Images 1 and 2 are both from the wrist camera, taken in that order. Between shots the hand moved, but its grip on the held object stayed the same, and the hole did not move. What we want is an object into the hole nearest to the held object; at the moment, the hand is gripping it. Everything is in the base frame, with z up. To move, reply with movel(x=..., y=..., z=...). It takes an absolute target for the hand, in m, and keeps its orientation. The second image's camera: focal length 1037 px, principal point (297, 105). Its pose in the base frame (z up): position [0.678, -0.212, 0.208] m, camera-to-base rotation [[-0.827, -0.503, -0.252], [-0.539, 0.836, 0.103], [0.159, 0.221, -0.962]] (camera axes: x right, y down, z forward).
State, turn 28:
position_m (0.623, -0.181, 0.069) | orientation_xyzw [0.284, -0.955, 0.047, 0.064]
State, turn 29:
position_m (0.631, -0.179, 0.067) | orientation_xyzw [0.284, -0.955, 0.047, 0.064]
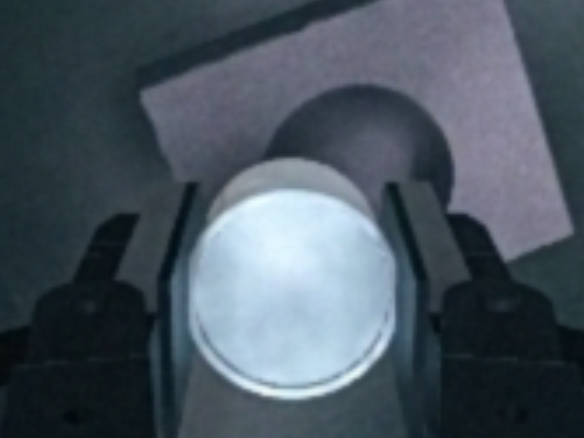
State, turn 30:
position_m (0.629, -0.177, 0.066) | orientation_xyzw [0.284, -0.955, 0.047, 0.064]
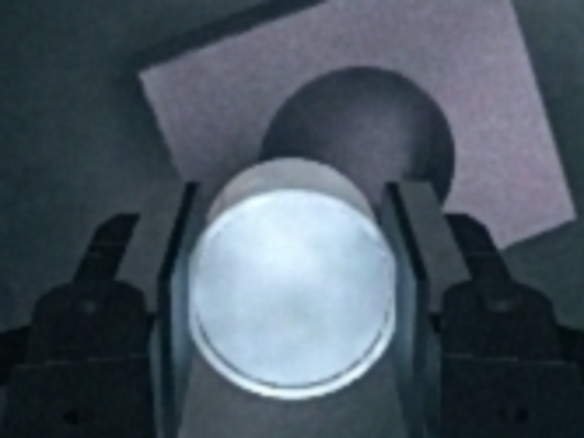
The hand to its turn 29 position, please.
movel(x=0.631, y=-0.179, z=0.067)
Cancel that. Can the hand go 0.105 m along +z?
movel(x=0.629, y=-0.177, z=0.171)
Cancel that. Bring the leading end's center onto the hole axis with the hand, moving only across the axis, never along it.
movel(x=0.622, y=-0.191, z=0.066)
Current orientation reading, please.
[0.284, -0.955, 0.047, 0.064]
